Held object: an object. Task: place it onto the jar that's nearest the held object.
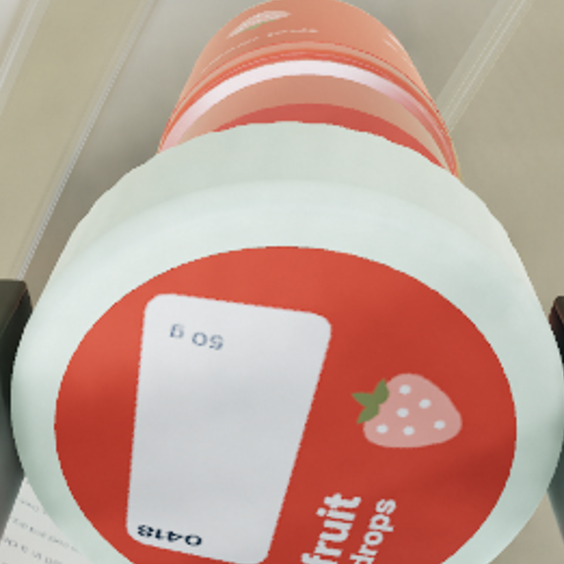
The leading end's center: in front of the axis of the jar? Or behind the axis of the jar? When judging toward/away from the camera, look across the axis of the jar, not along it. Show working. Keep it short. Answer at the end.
Leading end at (289, 357), jar at (308, 265)
Gap along the axis ≈ 28.6 mm
Pushed straight on, it lands at (289, 248)
Its miss has a component of 17.5 px toward the viewer
Scale that way ≈ 6.4 px/mm
Offset = 17.5 / 6.4 = 2.7 mm
Answer: in front
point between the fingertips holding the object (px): (289, 322)
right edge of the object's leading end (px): (532, 350)
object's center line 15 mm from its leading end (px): (287, 440)
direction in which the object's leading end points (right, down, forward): [0.02, -0.42, 0.91]
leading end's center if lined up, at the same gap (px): (313, 377)
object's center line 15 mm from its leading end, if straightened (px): (290, 439)
